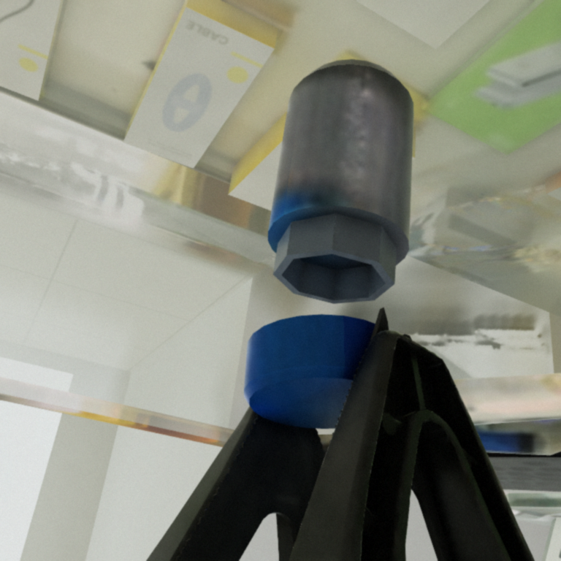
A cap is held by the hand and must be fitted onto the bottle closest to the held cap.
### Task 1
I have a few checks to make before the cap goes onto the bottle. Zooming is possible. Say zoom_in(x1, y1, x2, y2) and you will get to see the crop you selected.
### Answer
zoom_in(190, 240, 410, 460)
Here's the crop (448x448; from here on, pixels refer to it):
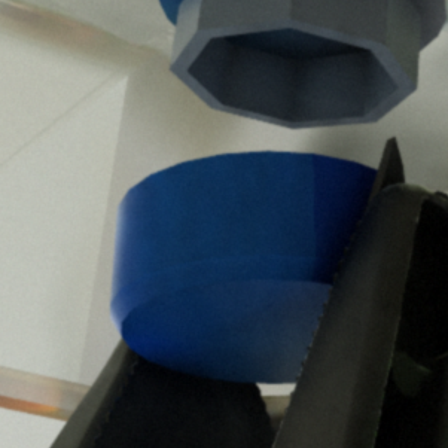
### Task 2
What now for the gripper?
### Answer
Tilt the cap's back end 5° left and 6° to the far side, pivoting on its leading end. Move the cap 5 mm to the near side. Then push it straight on.
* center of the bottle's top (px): (290, 80)
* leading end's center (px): (270, 224)
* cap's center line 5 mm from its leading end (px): (270, 280)
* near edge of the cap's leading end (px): (275, 150)
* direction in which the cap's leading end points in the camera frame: [0.04, -0.85, 0.52]
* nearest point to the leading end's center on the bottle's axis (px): (278, 205)
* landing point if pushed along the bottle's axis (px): (282, 103)
